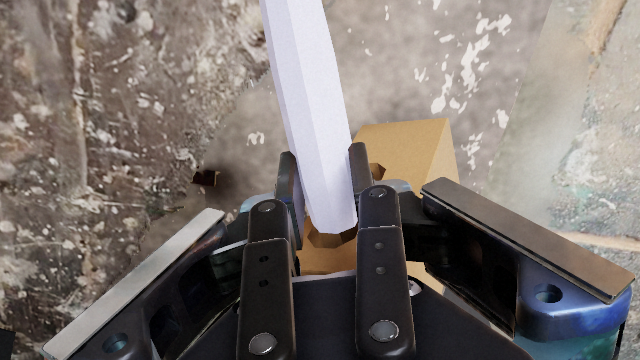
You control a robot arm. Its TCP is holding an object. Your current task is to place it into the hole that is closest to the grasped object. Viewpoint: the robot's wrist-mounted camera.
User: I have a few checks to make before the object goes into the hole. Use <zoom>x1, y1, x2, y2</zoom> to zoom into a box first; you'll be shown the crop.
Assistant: <zoom>170, 20, 480, 330</zoom>
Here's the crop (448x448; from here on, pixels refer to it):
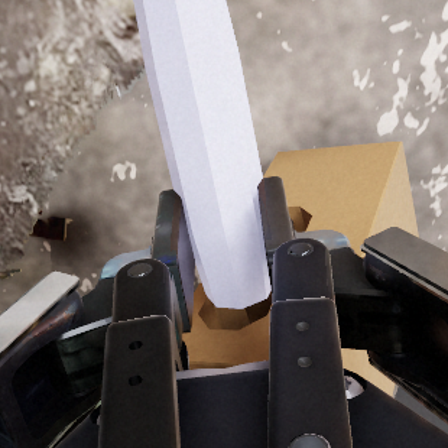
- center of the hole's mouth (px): (236, 304)
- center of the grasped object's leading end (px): (240, 289)
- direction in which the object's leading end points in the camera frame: [0.19, 0.86, 0.46]
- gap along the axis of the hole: 0.0114 m
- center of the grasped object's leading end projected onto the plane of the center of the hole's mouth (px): (250, 319)
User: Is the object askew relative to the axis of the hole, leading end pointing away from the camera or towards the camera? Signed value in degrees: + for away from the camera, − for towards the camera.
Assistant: -2
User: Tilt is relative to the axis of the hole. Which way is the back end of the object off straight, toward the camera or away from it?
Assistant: Away from the camera, by 2°.
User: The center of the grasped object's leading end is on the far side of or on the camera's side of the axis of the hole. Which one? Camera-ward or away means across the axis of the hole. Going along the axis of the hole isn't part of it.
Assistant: camera's side
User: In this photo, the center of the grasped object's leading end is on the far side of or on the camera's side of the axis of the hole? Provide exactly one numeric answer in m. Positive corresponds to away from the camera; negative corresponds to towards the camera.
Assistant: -0.0093
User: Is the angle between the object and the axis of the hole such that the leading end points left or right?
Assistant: left
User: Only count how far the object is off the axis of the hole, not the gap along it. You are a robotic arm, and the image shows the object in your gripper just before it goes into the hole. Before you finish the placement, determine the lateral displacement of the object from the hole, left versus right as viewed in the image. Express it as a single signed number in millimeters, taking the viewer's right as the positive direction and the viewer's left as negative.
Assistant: +2.5 mm
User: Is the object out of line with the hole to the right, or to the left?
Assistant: right
